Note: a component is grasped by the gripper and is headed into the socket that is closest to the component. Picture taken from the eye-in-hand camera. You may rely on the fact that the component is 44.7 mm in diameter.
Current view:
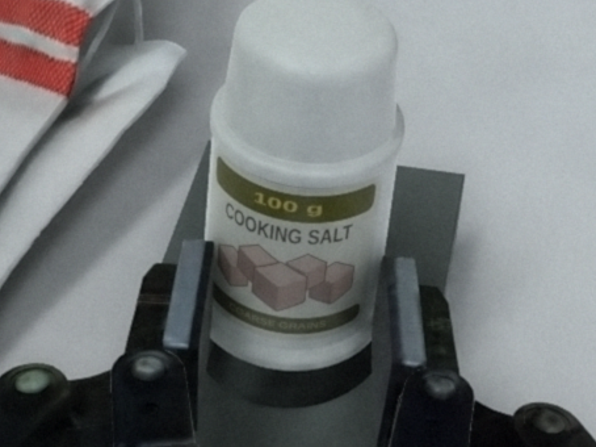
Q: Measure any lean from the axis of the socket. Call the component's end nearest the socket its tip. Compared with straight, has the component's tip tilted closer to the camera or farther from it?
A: Closer to the camera.

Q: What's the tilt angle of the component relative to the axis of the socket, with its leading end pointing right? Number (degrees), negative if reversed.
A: -9

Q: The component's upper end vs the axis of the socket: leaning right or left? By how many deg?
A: Right, 9°
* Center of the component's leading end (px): x=288, y=299
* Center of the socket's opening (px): x=292, y=317
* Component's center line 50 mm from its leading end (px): x=308, y=116
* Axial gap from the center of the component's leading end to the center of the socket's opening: 8.6 mm
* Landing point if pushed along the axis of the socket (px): x=291, y=319
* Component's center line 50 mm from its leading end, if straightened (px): x=272, y=146
